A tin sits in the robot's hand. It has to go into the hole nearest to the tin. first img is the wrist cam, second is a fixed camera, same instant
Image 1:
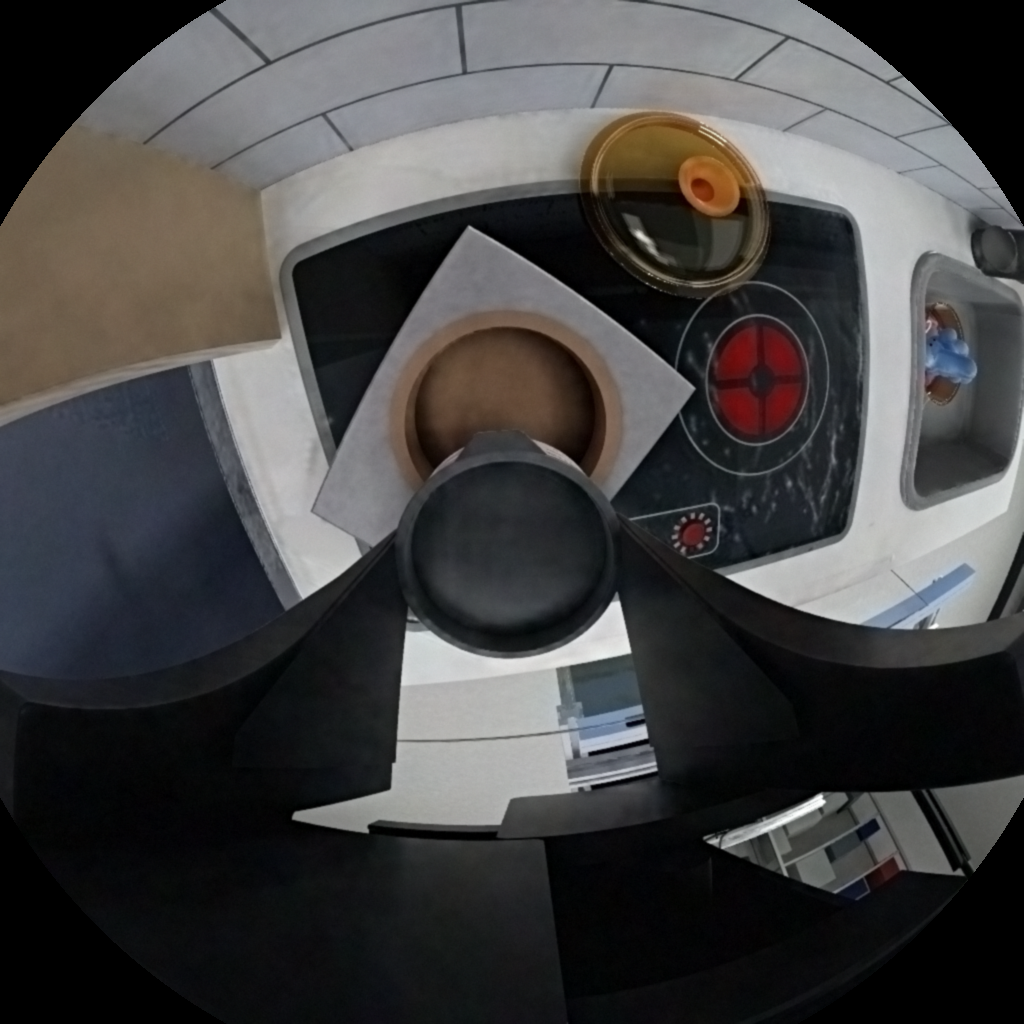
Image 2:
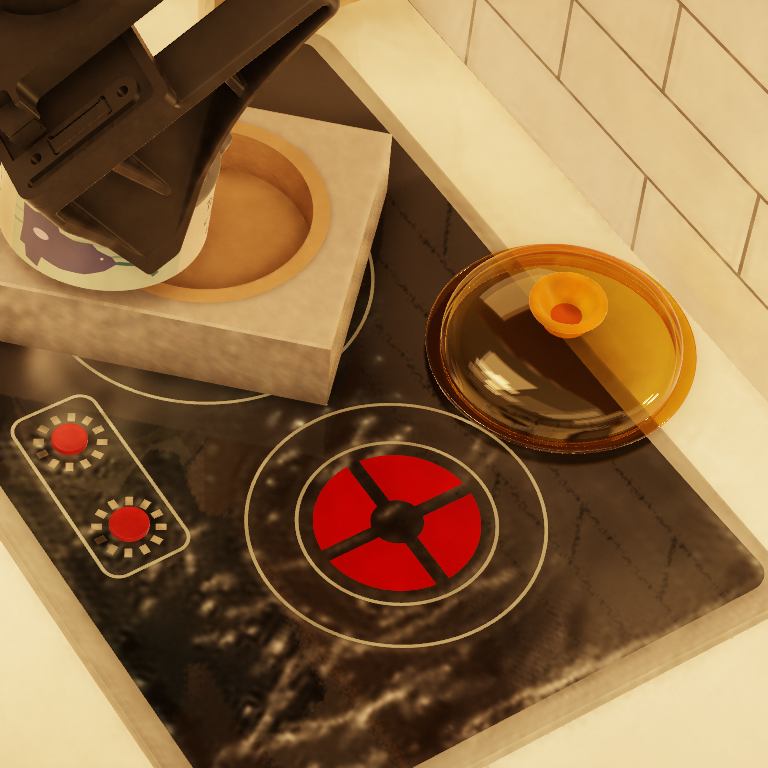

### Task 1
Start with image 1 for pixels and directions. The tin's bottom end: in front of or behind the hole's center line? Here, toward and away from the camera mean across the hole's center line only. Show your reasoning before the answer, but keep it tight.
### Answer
Image 1: leading end at [508, 530], hole at [505, 429]
Image 2: leading end at [103, 215], hole at [204, 207]
Let g be the gap along the axis, d the offset away from image 1's camera, and s the offset to the right in image 1
s ≈ -0.6 mm
In image 1 it looks 34.4 mm out along the axis: 0.23 g + 0.97 d + 0.01 s = 34.4
In image 2 it looks -3.1 mm out along the axis: 0.68 g - 0.28 d - 0.68 s = -3.1
Solving: g = 8.6 mm, d = 33.4 mm
So: Behind
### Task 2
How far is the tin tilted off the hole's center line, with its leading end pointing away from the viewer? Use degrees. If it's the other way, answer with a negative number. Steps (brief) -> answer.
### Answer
If it were straight, the tin would be seen about 28° from end-on
It's seen about 21° from end-on
Its back end leans 28 - 21 = 7° toward the viewer, so its leading end points away from the viewer
So: 7
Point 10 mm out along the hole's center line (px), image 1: [506, 437]
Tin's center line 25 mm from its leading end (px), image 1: [509, 562]
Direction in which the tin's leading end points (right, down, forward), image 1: [-0.02, -0.32, 0.95]
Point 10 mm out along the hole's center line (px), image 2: [204, 185]
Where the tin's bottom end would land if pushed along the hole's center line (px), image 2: [103, 234]
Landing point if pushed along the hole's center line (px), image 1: [507, 519]
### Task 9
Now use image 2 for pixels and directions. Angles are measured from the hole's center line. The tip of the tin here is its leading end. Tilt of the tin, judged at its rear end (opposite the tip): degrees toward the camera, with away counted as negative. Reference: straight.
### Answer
-3°
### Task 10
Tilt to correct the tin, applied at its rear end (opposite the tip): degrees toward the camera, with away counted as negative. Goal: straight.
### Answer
3°
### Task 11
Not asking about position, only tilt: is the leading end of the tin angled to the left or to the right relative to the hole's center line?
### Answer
Left
